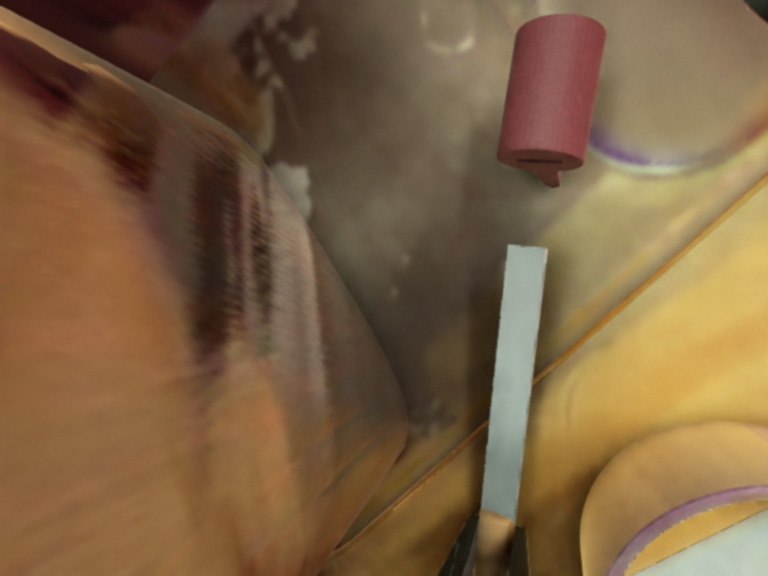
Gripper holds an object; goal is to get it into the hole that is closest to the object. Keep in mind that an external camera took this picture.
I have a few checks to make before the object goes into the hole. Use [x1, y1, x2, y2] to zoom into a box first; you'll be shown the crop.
[410, 110, 660, 360]
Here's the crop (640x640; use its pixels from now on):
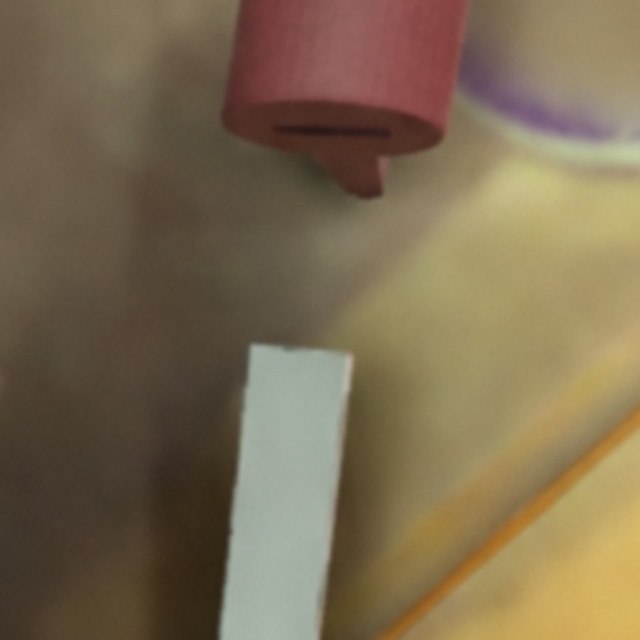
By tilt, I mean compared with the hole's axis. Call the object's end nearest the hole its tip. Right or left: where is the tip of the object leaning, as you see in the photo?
left
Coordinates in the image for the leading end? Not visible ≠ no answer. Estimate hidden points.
(300, 347)
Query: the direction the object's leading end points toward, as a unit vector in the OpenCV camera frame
[0.06, -0.98, -0.19]
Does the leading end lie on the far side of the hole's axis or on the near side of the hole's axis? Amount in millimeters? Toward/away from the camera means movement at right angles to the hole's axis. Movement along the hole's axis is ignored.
Far side, 2.0 mm
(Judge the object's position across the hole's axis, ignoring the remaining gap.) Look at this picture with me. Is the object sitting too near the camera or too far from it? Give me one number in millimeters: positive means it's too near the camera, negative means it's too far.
-2.0 mm
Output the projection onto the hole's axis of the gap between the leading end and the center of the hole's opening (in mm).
24.6 mm
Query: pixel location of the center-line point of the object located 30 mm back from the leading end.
(272, 594)
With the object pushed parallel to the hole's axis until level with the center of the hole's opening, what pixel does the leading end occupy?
(336, 136)
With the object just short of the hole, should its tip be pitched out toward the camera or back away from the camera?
Back away from the camera
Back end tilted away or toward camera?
away
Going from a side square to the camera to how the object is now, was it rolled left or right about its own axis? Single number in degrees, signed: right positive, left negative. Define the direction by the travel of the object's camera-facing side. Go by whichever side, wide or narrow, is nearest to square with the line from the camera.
-12
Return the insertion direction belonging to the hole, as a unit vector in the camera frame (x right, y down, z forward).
[0.15, -0.99, -0.05]
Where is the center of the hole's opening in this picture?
(329, 131)
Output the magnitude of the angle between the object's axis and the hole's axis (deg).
9°
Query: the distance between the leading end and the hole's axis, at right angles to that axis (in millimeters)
2.2 mm
